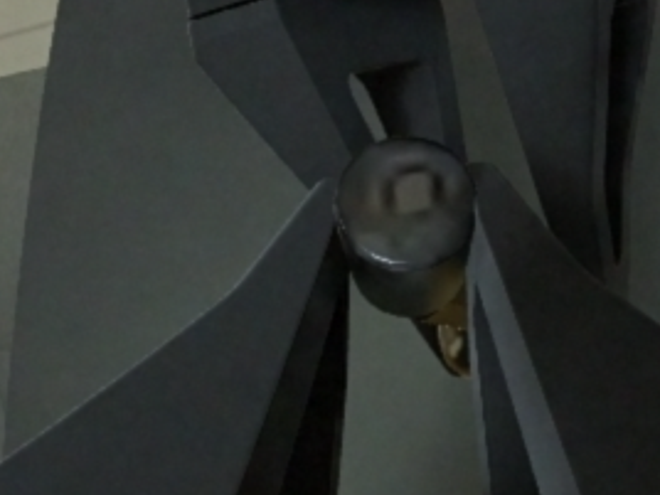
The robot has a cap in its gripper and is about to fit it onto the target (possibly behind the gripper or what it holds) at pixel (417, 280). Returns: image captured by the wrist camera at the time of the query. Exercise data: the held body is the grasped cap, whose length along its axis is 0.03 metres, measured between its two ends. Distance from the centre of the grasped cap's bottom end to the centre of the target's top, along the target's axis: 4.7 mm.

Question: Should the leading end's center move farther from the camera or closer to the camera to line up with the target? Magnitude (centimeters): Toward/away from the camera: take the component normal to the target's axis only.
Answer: farther, 0.04 cm

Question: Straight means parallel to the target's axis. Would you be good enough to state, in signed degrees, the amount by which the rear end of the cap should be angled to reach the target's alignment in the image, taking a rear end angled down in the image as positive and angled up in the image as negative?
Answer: +12°

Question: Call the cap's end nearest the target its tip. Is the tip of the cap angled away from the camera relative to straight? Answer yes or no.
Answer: yes

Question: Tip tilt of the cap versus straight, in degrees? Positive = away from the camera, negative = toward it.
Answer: +24°

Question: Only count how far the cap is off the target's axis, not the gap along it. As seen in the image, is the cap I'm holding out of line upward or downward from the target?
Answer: upward

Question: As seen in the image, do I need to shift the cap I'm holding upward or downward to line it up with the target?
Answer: downward

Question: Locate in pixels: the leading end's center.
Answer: x=409, y=263

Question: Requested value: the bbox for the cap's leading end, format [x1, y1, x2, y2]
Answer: [350, 209, 466, 319]

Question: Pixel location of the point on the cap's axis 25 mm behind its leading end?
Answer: x=406, y=211

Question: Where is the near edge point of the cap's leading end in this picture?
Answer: x=462, y=285

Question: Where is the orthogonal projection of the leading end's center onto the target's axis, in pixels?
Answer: x=401, y=275

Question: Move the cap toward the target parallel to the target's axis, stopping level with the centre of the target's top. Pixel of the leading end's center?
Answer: x=424, y=268
